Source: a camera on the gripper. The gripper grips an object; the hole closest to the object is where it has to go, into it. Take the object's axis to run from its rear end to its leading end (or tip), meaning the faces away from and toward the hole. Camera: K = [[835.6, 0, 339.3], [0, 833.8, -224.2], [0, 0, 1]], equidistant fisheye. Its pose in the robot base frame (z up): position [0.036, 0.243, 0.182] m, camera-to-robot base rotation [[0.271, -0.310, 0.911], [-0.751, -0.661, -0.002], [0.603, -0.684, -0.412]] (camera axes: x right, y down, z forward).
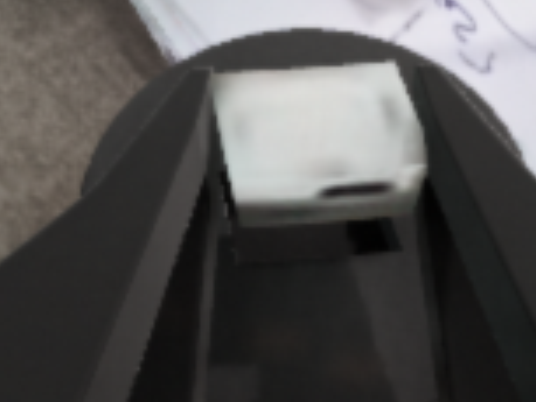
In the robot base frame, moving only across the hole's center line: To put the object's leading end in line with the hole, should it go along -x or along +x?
+x
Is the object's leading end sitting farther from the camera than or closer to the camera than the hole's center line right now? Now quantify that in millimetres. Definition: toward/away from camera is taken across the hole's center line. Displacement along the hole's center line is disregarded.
2.8 mm closer
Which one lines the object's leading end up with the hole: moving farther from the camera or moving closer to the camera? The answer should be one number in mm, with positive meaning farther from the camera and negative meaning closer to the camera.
2.8
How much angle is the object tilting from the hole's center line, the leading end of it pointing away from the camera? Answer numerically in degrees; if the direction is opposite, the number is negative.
1.0
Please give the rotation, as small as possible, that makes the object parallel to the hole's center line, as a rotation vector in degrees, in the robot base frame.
[0, 1, -1]
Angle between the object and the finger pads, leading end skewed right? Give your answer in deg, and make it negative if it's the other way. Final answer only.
-0.4
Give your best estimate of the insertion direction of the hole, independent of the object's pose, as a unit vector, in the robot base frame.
[0.31, -0.51, -0.81]
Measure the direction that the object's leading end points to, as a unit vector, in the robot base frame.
[0.32, -0.50, -0.81]
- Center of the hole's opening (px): (307, 211)
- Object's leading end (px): (317, 173)
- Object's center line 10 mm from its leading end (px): (318, 143)
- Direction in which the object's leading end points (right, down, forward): [-0.03, 0.78, 0.63]
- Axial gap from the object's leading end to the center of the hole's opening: 21.3 mm
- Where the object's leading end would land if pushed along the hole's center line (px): (317, 226)
